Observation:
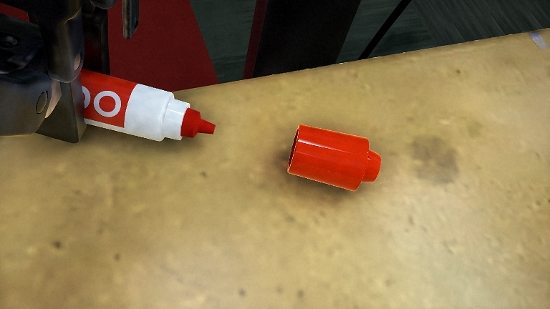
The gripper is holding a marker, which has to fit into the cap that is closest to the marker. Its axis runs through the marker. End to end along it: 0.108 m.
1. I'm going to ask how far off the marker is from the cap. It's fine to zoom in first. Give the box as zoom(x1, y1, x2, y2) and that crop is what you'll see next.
zoom(70, 0, 360, 290)
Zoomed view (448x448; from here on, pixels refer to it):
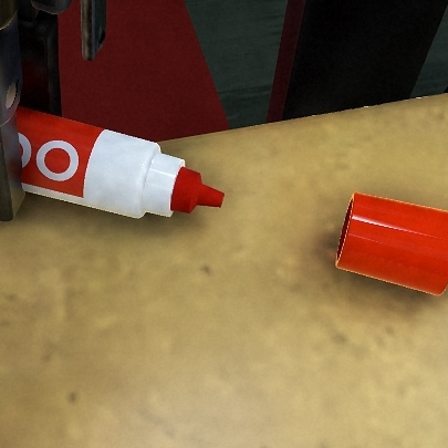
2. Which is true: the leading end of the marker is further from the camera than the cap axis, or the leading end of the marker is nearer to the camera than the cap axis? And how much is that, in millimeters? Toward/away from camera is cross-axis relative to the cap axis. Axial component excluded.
Hard to tell from this view: somewhere between 4 mm nearer and 10 mm further. I'd look again from closer, or from another side.
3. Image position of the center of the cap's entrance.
(344, 229)
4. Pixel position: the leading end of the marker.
(222, 200)
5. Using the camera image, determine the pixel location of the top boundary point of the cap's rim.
(352, 198)
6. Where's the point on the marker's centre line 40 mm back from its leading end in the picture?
(38, 152)
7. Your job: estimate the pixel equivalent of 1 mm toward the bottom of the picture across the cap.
4.7
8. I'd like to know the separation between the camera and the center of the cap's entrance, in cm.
16.4 cm
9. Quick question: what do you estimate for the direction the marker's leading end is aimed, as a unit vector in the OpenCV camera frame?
[0.97, 0.25, 0.04]
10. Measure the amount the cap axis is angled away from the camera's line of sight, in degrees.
86 deg
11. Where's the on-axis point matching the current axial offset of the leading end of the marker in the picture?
(221, 199)
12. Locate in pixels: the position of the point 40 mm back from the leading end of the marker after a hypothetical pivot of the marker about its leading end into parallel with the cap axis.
(37, 155)
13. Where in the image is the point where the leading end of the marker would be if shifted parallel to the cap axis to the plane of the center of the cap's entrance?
(343, 229)
